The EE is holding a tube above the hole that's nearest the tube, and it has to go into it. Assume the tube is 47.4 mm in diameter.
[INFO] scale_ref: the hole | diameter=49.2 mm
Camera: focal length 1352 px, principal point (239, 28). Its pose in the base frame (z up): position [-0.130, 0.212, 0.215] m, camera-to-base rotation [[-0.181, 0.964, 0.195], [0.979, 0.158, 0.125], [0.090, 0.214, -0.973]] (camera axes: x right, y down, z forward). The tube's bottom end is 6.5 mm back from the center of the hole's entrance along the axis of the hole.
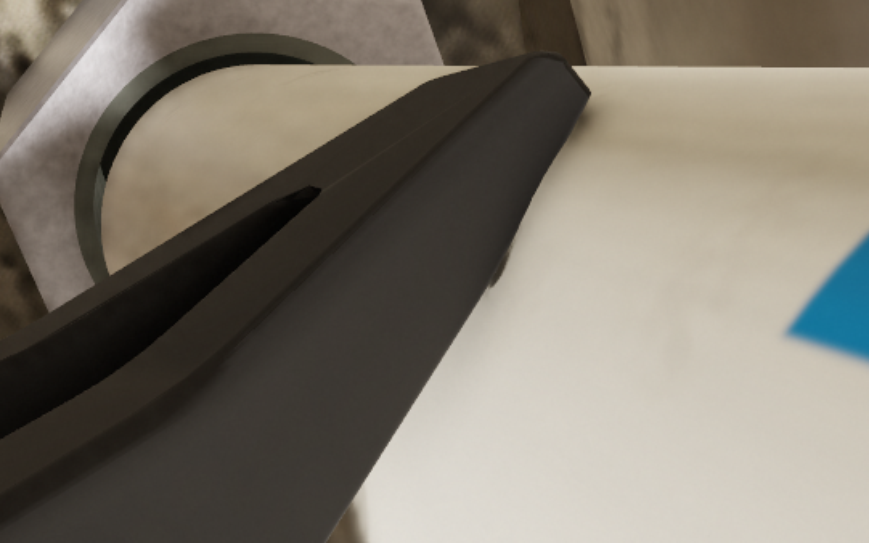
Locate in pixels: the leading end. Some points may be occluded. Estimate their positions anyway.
(256, 219)
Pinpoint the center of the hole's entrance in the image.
(250, 204)
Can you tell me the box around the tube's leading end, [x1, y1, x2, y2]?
[101, 64, 403, 376]
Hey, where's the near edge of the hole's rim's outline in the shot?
(208, 58)
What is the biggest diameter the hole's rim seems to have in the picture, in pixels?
313
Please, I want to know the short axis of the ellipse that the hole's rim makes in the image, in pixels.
293
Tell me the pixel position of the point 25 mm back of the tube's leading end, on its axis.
(296, 240)
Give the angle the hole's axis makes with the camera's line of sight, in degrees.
21
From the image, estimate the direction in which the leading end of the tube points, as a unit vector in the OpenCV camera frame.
[-0.20, 0.02, 0.98]
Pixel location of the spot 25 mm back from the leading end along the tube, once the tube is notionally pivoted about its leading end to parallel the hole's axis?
(274, 285)
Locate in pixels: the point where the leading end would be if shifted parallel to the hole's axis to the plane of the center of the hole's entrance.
(251, 205)
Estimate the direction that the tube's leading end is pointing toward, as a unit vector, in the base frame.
[0.25, -0.07, -0.96]
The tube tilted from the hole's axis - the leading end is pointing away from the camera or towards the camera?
away
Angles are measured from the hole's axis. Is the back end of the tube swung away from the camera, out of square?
No
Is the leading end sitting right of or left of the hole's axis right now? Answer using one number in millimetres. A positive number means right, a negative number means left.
+0.1
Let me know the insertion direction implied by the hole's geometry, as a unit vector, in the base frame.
[0.00, 0.00, -1.00]
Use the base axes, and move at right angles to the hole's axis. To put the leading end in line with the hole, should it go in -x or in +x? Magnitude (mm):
0.1 mm -x
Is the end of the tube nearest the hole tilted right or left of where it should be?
left
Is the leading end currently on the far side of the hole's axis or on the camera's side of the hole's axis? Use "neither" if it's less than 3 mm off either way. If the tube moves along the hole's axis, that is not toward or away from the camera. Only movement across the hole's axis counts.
neither
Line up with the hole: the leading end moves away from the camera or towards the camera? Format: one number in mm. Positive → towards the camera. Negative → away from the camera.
+0.2
